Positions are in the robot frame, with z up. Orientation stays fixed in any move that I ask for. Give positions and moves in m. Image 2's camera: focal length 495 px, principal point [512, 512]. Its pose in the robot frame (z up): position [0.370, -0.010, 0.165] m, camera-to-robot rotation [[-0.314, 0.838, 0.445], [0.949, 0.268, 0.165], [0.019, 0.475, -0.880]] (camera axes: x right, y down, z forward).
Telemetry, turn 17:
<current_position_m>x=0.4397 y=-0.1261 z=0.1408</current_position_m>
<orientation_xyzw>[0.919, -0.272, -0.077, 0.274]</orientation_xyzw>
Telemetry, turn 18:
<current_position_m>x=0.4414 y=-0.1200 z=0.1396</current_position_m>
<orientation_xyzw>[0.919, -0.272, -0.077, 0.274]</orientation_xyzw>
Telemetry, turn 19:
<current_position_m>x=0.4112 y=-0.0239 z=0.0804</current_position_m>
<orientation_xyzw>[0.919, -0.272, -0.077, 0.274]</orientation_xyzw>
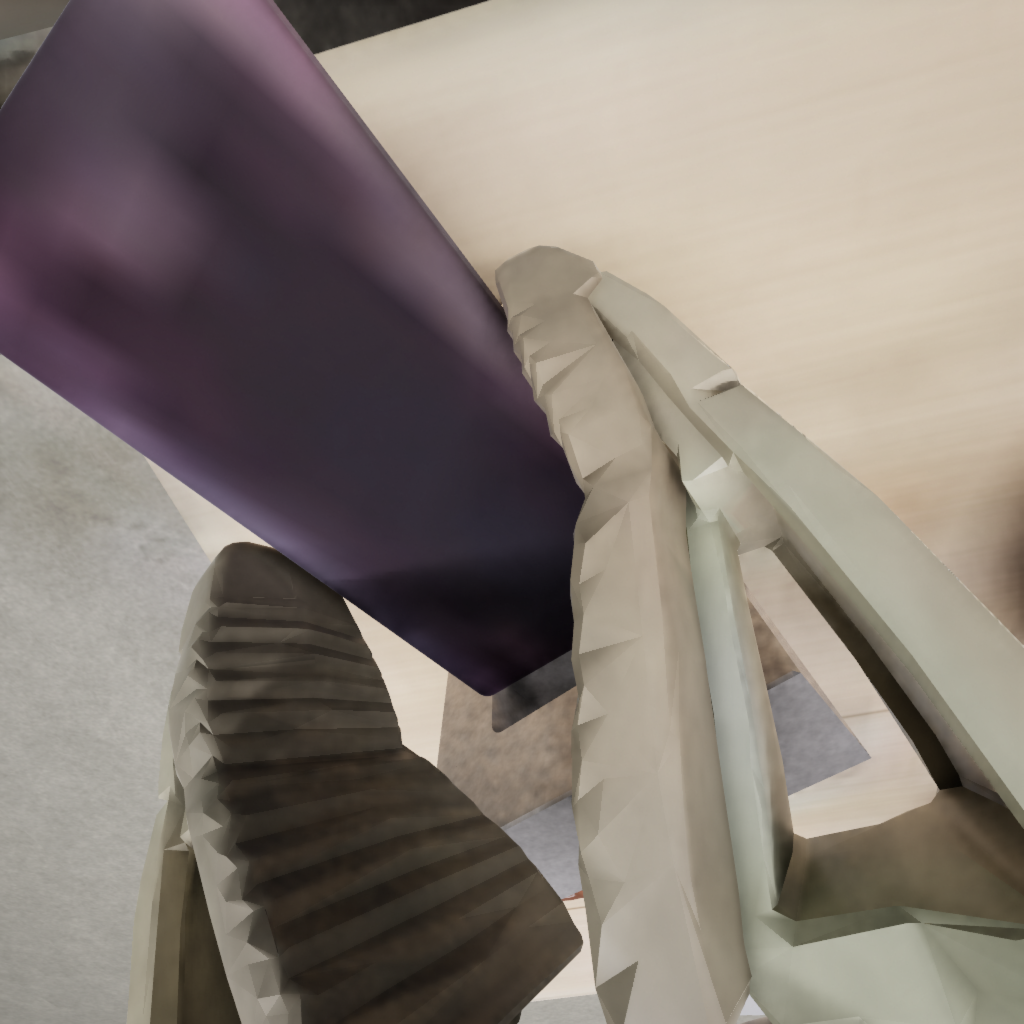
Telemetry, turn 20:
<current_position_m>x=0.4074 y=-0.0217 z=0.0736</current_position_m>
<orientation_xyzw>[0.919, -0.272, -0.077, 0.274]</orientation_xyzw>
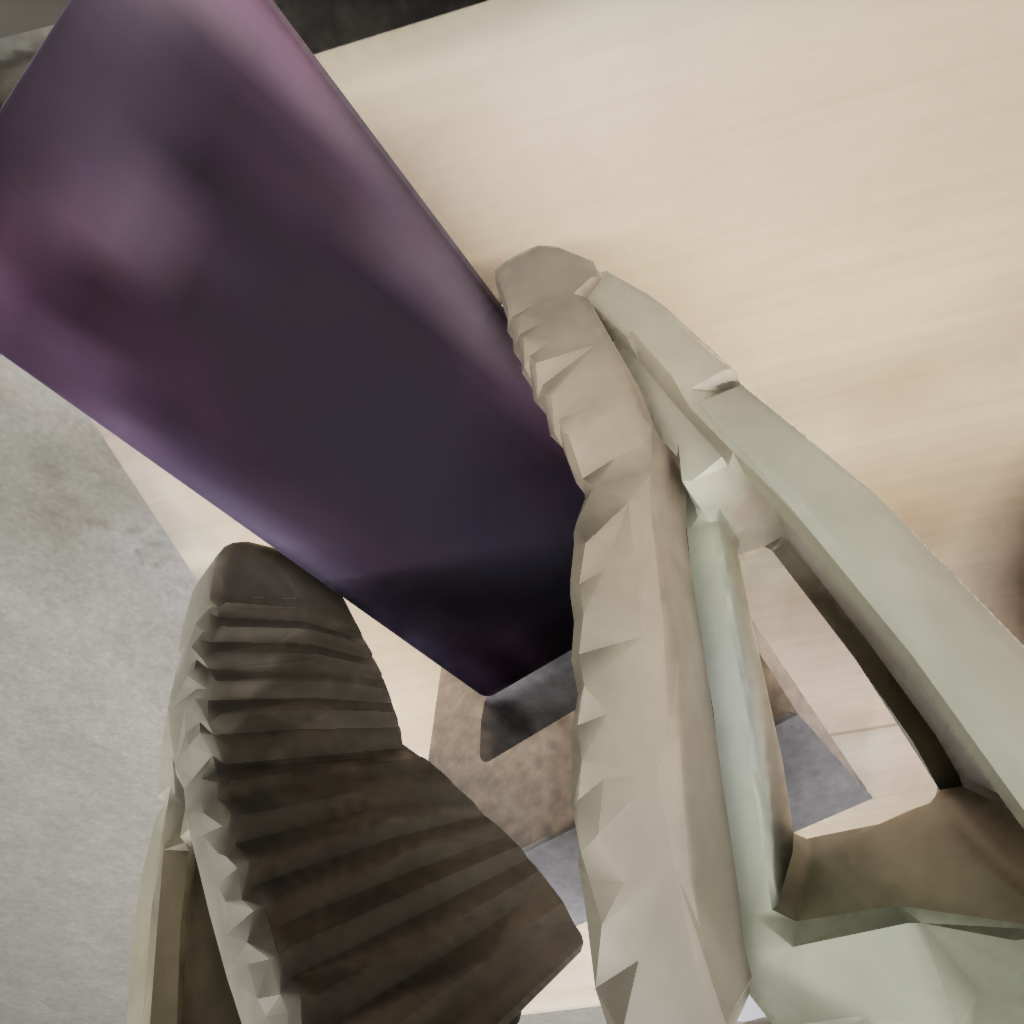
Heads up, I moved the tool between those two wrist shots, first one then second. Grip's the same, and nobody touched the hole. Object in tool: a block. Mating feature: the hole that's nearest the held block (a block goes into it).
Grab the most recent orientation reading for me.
[0.919, -0.272, -0.077, 0.274]
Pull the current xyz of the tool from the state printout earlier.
x=0.4074 y=-0.0217 z=0.0736
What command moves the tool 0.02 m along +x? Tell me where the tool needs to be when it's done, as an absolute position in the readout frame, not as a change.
x=0.4274 y=-0.0217 z=0.0736
